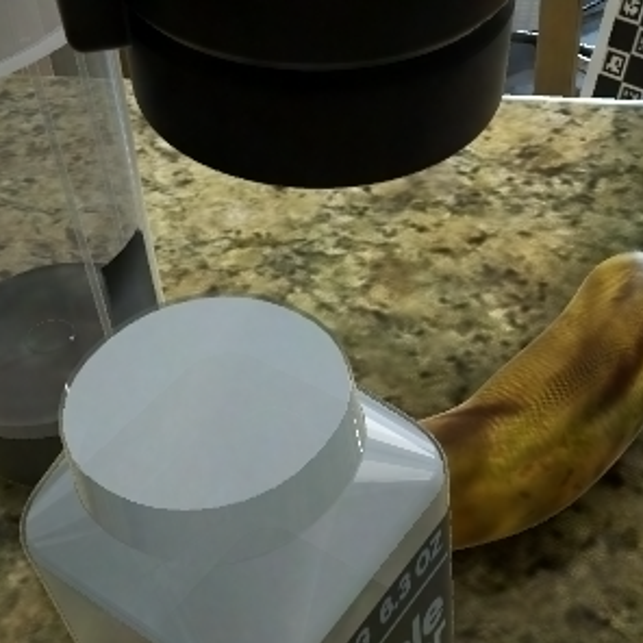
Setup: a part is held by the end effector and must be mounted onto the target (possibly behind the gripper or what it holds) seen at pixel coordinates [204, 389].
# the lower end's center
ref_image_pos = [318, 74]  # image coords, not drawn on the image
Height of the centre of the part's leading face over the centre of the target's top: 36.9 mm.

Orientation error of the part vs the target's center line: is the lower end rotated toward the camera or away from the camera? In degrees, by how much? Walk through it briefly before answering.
If it were straight, the part would be seen about 61° from end-on
It's seen about 57° from end-on
Its back end leans 61 - 57 = 4° toward the camera, so its lower end points away from the camera
=> away, 4°
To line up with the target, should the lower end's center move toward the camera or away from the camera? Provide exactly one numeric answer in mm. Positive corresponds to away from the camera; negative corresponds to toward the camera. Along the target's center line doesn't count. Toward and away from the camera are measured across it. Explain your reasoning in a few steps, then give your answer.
Lower end at [318, 74], target at [204, 389]
Gap along the axis ≈ 36.9 mm
Pushed straight on, it lands at [343, 290]
Its miss has a component of 72.9 px away from the camera
Scale that way ≈ 4.61 px/mm
Offset = 72.9 / 4.61 = 15.8 mm
=> -15.8
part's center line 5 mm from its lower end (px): [318, 38]
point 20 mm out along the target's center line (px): [175, 283]
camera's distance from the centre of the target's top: 14.7 cm
